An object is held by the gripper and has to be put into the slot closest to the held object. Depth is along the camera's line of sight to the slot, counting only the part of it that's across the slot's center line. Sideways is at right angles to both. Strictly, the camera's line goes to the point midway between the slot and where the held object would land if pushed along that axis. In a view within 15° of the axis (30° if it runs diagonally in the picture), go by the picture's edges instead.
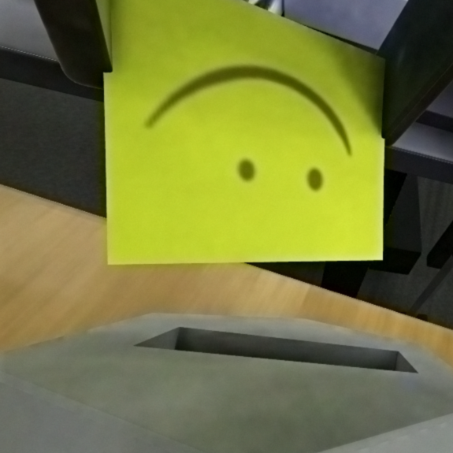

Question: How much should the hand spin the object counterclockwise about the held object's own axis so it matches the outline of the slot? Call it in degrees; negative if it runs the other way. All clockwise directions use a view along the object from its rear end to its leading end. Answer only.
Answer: -21
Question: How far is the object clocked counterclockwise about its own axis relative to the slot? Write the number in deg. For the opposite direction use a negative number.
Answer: +21
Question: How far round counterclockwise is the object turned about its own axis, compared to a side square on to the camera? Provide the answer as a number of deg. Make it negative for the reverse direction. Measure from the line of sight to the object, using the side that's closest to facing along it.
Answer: +11
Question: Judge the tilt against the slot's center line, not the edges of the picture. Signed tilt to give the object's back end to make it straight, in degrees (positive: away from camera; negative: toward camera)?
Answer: +2°
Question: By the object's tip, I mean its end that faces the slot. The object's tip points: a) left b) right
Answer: b
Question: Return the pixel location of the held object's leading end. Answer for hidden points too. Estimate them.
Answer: (268,260)
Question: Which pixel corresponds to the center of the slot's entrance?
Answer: (294,349)
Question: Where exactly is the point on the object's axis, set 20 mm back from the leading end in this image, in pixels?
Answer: (267,173)
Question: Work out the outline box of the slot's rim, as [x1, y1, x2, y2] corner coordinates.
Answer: [132, 326, 418, 373]
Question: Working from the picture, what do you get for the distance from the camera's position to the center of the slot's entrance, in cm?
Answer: 7.9 cm
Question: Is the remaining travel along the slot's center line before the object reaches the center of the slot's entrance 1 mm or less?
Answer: no
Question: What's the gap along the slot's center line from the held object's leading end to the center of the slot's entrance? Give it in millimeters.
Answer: 18.9 mm
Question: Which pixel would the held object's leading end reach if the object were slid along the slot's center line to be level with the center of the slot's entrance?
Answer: (251,343)
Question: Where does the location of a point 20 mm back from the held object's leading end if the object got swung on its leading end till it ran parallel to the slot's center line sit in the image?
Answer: (284,177)
